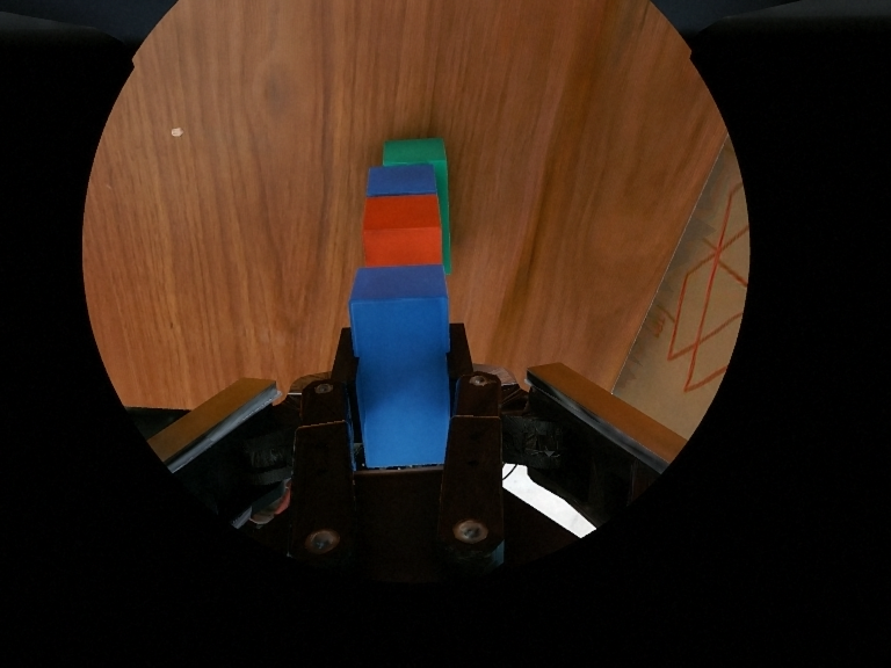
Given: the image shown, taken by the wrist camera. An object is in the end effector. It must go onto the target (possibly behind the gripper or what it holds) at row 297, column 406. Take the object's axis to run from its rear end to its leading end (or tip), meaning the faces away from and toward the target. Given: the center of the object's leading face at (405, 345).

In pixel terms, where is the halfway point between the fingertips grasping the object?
(405, 350)

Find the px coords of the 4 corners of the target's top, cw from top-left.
(360, 230), (442, 227), (445, 353), (376, 357)

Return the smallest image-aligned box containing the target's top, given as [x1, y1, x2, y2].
[360, 227, 445, 357]

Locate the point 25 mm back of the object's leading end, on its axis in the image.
(405, 381)

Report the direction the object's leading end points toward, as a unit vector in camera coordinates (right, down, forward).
[-0.06, -0.44, 0.90]

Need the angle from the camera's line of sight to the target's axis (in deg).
35°

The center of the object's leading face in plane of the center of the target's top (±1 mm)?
no

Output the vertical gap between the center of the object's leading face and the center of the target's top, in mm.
29.9 mm

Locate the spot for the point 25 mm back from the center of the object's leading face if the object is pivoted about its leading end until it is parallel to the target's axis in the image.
(405, 395)

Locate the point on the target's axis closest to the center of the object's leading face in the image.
(407, 345)

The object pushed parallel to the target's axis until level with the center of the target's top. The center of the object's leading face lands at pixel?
(404, 297)

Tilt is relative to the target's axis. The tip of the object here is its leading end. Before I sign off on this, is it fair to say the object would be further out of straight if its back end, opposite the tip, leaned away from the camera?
No

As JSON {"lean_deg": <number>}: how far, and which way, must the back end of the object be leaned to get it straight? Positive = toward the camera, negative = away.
{"lean_deg": -12}

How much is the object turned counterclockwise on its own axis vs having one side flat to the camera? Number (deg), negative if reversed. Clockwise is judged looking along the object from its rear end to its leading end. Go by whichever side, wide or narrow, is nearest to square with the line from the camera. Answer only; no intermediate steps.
+4

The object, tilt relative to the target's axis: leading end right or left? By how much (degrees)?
0°

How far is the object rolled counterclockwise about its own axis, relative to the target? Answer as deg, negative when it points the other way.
0
